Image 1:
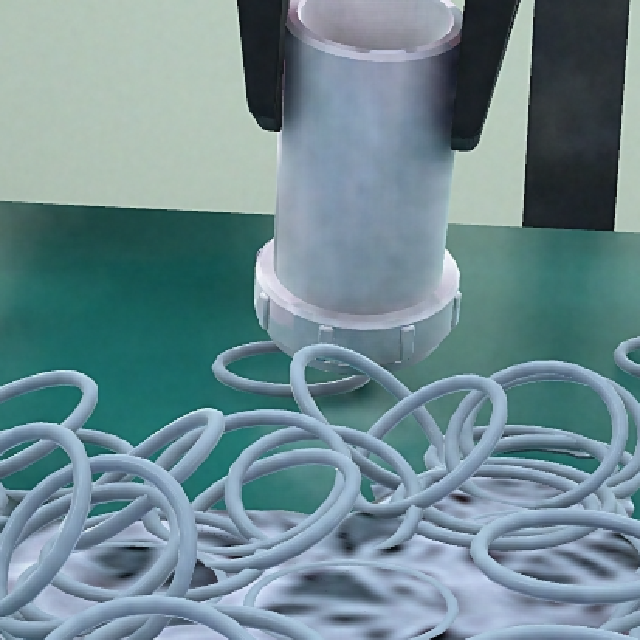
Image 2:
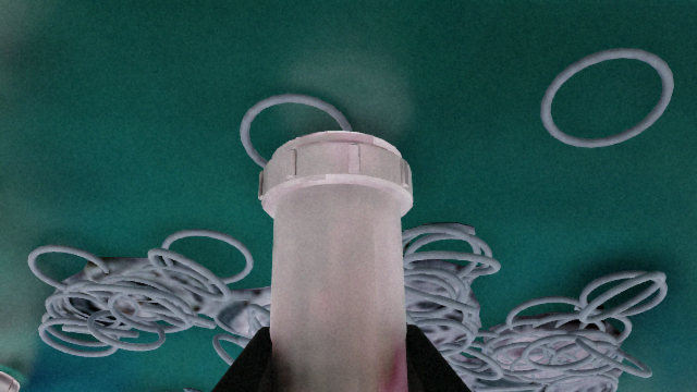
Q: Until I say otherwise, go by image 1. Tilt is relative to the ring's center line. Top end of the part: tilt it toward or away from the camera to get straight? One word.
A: away

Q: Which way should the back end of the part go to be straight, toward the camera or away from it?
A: Away from the camera, by 19°.

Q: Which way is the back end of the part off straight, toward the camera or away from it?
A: Toward the camera, by 19°.

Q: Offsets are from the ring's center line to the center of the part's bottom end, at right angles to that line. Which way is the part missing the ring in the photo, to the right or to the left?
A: It's missing it to the right.

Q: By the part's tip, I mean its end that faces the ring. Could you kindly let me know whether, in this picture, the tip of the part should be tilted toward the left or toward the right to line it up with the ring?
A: The tip should be tilted toward the right.
